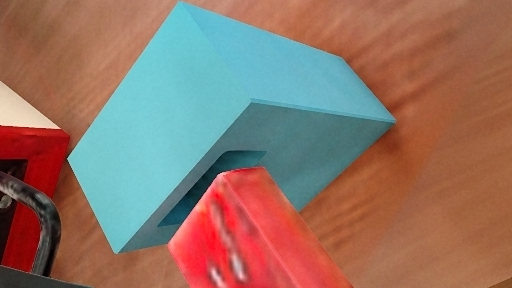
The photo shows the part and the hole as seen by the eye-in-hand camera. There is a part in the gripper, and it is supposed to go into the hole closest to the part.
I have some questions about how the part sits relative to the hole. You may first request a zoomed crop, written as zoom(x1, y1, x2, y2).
zoom(90, 38, 340, 288)
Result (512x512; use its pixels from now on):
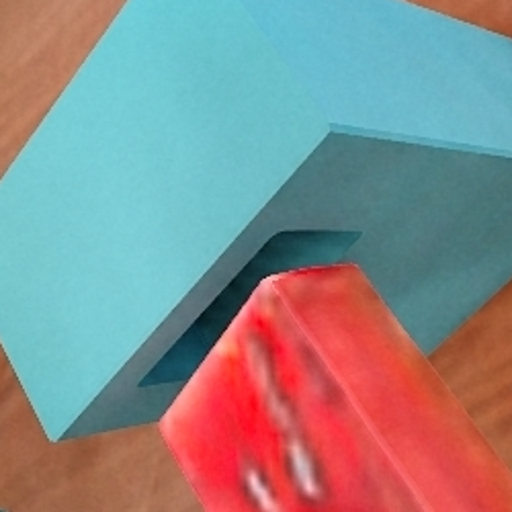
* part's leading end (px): [253, 341]
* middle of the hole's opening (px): [250, 309]
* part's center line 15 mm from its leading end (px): [321, 446]
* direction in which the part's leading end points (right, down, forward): [-0.54, -0.72, 0.43]
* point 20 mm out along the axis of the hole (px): [339, 450]
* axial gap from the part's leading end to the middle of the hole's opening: 3.8 mm
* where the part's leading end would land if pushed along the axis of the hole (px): [237, 316]
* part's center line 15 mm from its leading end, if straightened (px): [319, 449]
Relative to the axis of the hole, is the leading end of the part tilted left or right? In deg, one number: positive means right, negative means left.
-1
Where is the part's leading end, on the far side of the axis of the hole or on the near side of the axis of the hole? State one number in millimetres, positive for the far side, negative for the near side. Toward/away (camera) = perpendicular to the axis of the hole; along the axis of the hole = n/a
-0.4
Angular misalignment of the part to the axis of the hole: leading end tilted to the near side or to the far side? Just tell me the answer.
far side
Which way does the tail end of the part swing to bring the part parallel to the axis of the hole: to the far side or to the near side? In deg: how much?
2 degrees to the far side
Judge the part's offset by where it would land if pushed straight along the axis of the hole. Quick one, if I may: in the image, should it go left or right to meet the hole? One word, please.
right
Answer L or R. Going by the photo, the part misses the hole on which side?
L
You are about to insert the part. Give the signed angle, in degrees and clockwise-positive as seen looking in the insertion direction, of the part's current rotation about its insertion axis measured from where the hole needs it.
-7°
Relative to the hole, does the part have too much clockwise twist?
No.
